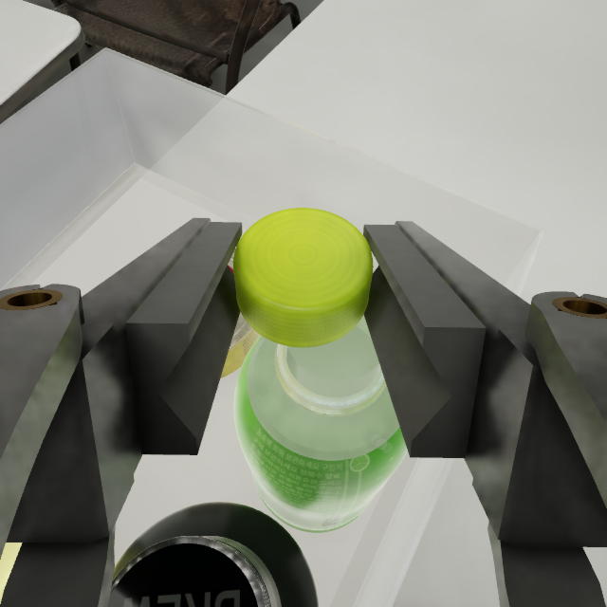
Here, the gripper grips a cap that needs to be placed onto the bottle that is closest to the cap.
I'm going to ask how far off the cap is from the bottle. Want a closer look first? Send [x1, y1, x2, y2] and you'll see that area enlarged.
[190, 190, 450, 450]
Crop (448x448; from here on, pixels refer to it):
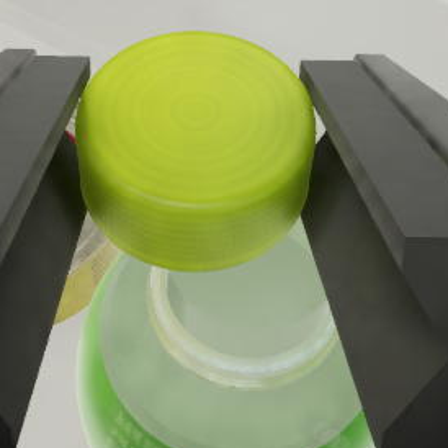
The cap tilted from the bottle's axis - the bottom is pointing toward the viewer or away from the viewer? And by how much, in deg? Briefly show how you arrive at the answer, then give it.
Bottom at [194, 174]
10 mm back along its center line: [195, 126]
If it were straight, that would be at [195, 132]
The difference has a component of 5.8 px away from the viewer
At about 6.65 px/mm, that's 5.8 / 6.65 = 0.9 mm
Its top leans asin(0.9 / 10) = 5° that way, so its bottom points toward the viewer
Answer: Toward, 5°
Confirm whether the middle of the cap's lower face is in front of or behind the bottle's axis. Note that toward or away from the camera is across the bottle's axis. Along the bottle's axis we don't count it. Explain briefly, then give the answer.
Bottom at [194, 174], bottle at [254, 245]
Gap along the axis ≈ 10.9 mm
Pushed straight on, it lands at [193, 213]
Its miss has a component of 26.2 px away from the viewer
Scale that way ≈ 6.14 px/mm
Offset = 26.2 / 6.14 = 4.3 mm
Answer: Behind
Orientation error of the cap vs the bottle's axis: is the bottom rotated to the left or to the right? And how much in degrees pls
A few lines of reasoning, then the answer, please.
Bottom at [194, 174]
10 mm back along its center line: [195, 126]
If it were straight, that would be at [195, 132]
The difference has a component of 0.8 px to the left
At about 8.02 px/mm, that's 0.8 / 8.02 = 0.1 mm
Its top leans asin(0.1 / 10) = 1° that way, so its bottom points to the right
Answer: Right, 1°
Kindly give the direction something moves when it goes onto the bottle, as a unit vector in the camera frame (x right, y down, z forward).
[-0.02, 0.50, 0.87]
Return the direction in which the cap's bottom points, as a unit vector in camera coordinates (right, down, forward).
[-0.01, 0.57, 0.82]
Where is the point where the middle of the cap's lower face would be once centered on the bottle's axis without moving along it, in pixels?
[260, 207]
